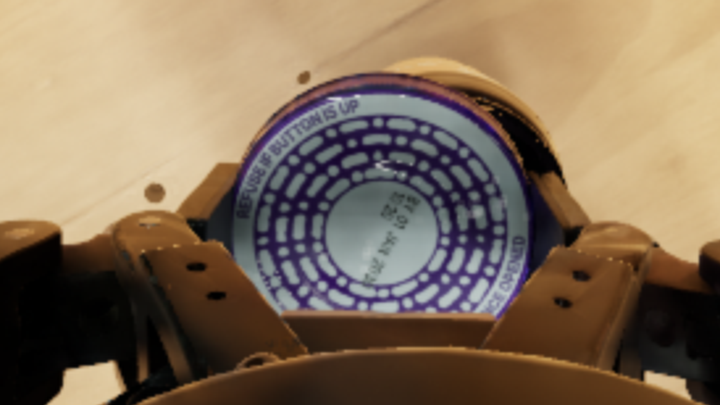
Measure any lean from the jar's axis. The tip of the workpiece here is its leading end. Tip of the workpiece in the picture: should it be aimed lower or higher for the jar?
lower

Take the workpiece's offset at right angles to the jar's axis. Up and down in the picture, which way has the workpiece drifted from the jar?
Up

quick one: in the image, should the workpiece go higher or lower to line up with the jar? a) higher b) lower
b

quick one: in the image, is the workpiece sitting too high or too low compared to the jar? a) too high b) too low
a

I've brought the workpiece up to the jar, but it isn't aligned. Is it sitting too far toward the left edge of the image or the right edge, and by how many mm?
The left edge, 16.2 mm

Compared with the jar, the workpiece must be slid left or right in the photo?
Right

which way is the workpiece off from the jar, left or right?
left
